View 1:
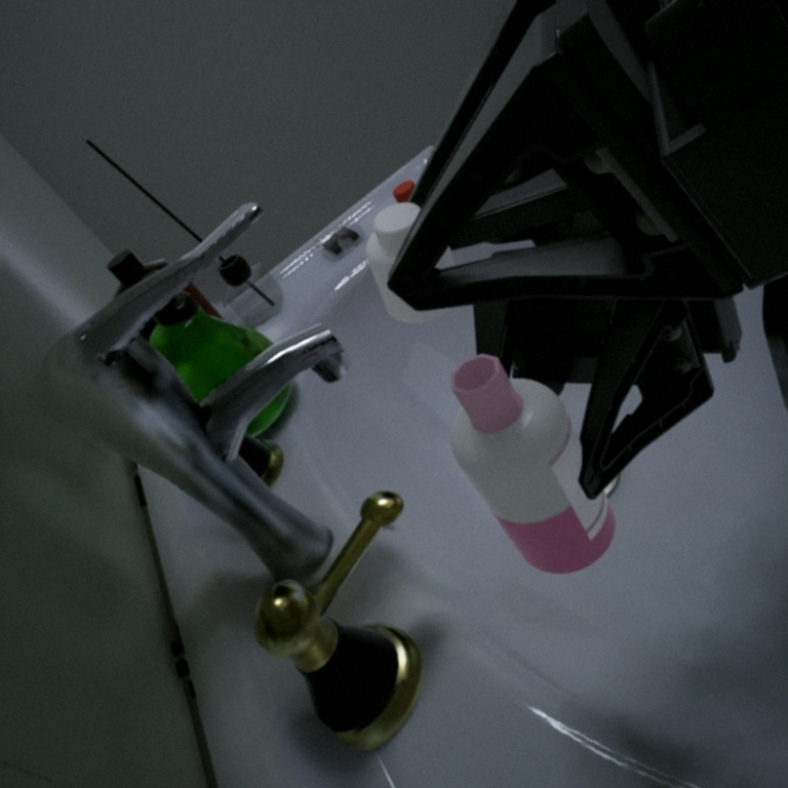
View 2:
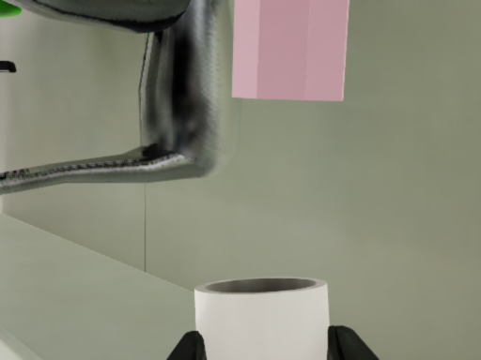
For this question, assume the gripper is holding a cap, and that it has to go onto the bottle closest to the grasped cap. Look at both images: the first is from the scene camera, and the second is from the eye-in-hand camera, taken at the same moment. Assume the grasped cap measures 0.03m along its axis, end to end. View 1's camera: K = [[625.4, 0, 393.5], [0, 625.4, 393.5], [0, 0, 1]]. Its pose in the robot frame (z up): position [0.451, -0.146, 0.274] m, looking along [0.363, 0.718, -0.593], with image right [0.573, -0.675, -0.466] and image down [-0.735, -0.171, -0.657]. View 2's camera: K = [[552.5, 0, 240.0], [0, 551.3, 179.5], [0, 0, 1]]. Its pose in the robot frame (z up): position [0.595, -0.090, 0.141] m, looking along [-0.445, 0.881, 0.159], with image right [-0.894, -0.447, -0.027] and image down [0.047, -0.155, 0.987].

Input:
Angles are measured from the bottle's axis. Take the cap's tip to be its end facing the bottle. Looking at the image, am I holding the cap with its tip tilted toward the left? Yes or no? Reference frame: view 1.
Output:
Yes

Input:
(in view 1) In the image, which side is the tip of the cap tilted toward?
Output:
Left

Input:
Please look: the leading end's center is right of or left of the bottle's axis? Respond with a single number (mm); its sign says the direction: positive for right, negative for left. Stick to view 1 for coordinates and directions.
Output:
-2.0

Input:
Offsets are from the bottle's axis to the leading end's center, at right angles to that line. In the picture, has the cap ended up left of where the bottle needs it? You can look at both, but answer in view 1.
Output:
Yes

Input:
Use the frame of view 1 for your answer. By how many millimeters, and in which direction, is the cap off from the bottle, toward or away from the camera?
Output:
4.9 mm away from the camera

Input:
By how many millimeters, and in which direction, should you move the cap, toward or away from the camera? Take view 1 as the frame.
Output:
4.9 mm toward the camera

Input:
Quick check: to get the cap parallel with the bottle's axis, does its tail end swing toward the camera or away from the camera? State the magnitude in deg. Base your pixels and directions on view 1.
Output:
10° away

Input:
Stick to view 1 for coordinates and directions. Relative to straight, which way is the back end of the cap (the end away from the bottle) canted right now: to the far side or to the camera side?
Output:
Camera side
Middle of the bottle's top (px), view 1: (474, 373)
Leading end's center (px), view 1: (422, 296)
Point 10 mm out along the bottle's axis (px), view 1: (462, 352)
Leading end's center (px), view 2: (260, 284)
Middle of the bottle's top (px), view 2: (288, 99)
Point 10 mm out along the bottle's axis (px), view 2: (286, 160)
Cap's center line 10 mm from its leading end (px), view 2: (263, 341)
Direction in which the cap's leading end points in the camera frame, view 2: [-0.05, -1.00, 0.07]
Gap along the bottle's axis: 33.1 mm
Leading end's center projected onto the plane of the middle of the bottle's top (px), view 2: (267, 98)
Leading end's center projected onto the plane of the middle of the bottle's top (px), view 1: (465, 368)

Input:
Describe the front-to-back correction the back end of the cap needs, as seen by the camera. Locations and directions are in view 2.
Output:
Leaning away from the camera

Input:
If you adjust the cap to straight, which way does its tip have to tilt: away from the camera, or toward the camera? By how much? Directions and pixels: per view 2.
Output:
Toward the camera, 13 degrees

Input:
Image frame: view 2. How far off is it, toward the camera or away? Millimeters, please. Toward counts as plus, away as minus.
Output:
-3.8 mm

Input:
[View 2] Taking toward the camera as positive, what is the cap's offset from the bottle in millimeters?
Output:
-3.8 mm
